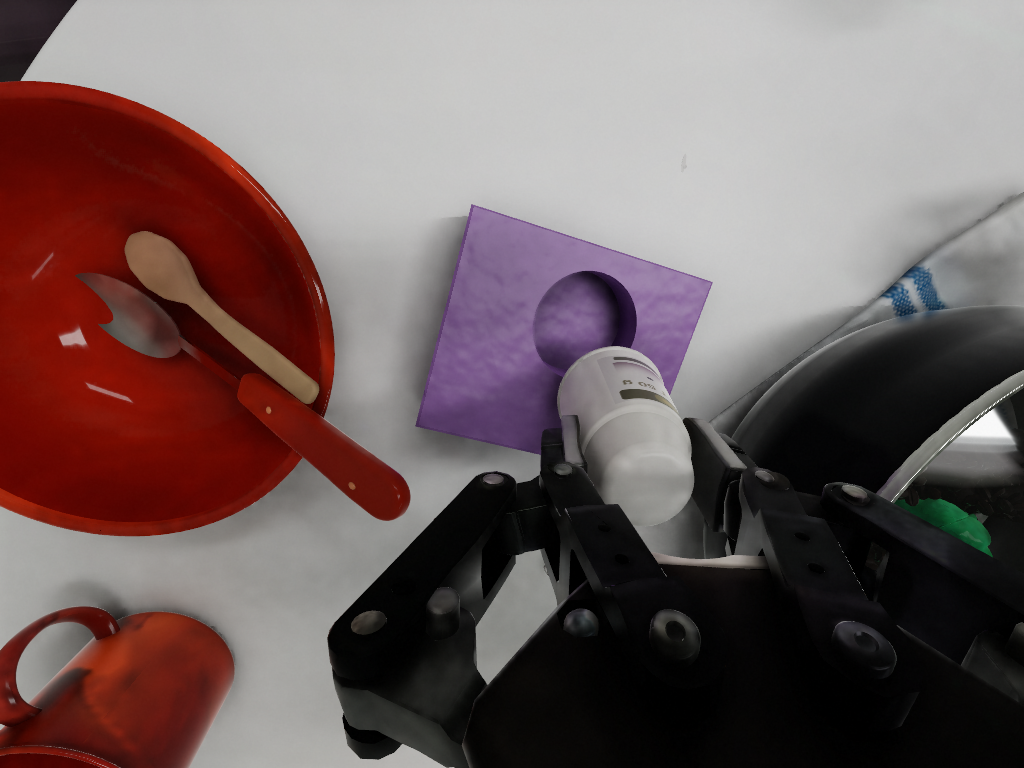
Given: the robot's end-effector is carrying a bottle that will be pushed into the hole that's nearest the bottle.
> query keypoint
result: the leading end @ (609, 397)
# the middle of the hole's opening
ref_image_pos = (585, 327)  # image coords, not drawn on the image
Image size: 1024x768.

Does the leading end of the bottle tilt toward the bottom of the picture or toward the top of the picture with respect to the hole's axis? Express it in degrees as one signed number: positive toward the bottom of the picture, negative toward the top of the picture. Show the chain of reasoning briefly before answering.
Leading end at (609, 397)
50 mm back along its center line: (632, 454)
If it were straight, that would be at (659, 441)
The difference has a component of 13.0 px toward the bottom of the picture
At about 2.85 px/mm, that's 13.0 / 2.85 = 4.6 mm
Its tail end leans asin(4.6 / 50) = 5° that way, so its leading end points toward the top of the picture
Final answer: -5

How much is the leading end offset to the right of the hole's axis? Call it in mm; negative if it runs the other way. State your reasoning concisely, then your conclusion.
Leading end at (609, 397), hole at (585, 327)
Gap along the axis ≈ 13.2 mm
Pushed straight in, it lands at (600, 389)
Its miss has a component of 18.1 px to the right
Scale that way ≈ 2.16 px/mm
Offset = 18.1 / 2.16 = 8.4 mm
Final answer: +8.4

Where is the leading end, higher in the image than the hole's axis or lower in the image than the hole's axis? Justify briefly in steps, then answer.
Leading end at (609, 397), hole at (585, 327)
Gap along the axis ≈ 13.2 mm
Pushed straight in, it lands at (600, 389)
Its miss has a component of 62.8 px toward the bottom of the picture
Scale that way ≈ 2.18 px/mm
Offset = 62.8 / 2.18 = 28.8 mm
Final answer: Lower

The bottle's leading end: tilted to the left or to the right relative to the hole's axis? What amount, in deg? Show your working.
Leading end at (609, 397)
50 mm back along its center line: (632, 454)
If it were straight, that would be at (659, 441)
The difference has a component of 24.9 px to the left
At about 2.94 px/mm, that's 24.9 / 2.94 = 8.5 mm
Its tail end leans asin(8.5 / 50) = 10° that way, so its leading end points to the right
Final answer: Right, 10°

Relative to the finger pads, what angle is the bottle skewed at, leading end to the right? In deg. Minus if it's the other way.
0

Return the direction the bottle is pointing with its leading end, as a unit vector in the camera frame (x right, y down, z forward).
[0.06, -0.35, 0.94]

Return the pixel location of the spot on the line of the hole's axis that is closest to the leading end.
(594, 331)
